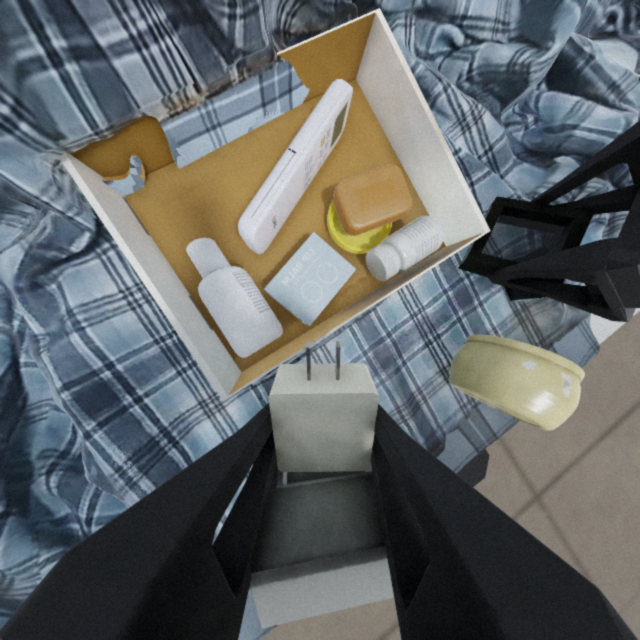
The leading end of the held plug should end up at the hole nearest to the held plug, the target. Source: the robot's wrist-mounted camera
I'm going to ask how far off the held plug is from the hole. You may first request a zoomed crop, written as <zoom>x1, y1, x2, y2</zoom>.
<zoom>200, 290, 430, 520</zoom>
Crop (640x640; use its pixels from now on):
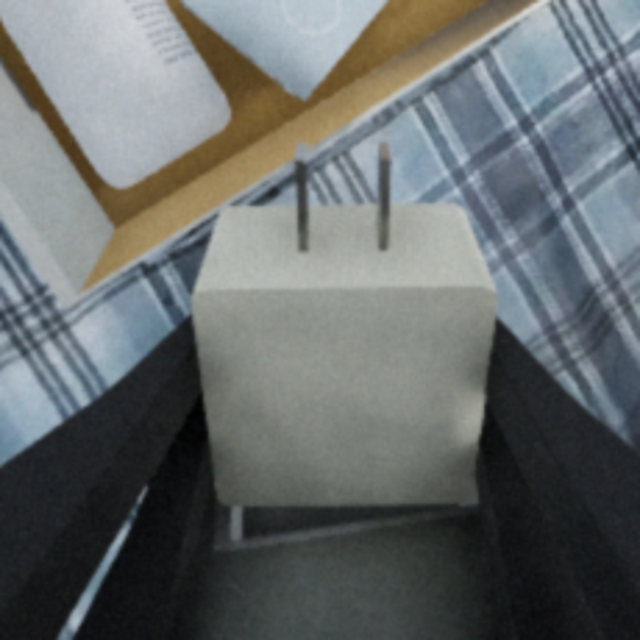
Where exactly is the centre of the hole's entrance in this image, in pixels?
(354, 456)
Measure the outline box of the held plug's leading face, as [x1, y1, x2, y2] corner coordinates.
[220, 396, 470, 509]
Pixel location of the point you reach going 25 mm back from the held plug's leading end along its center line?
(343, 351)
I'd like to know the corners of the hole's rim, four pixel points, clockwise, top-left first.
(235, 417), (449, 390), (492, 501), (229, 541)
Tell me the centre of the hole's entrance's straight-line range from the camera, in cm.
12.9 cm
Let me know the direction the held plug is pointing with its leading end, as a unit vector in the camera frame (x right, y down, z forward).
[0.01, 0.93, 0.36]
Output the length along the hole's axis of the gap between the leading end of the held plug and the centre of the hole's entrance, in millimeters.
3.0
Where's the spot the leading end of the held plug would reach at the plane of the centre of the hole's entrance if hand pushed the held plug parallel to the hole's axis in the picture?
(343, 458)
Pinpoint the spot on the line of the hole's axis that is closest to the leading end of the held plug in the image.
(354, 445)
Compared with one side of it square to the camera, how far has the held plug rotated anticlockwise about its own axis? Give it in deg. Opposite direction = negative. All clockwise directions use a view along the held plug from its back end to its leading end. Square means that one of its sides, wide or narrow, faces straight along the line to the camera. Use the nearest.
+1.1
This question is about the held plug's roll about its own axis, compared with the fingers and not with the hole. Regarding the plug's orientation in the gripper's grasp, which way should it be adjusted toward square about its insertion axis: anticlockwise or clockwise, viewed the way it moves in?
Clockwise
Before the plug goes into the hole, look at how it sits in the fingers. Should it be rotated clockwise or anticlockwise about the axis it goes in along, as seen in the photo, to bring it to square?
It should be rotated clockwise.
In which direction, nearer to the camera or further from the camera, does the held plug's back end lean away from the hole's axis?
Nearer
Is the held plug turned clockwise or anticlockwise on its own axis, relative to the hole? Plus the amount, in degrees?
7.0 degrees clockwise
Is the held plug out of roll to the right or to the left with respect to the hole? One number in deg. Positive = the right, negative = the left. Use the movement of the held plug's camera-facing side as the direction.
-7.0
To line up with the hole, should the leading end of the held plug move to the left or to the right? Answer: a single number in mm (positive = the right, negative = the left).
+2.0
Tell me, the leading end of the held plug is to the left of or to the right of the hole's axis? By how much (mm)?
2.0 mm left
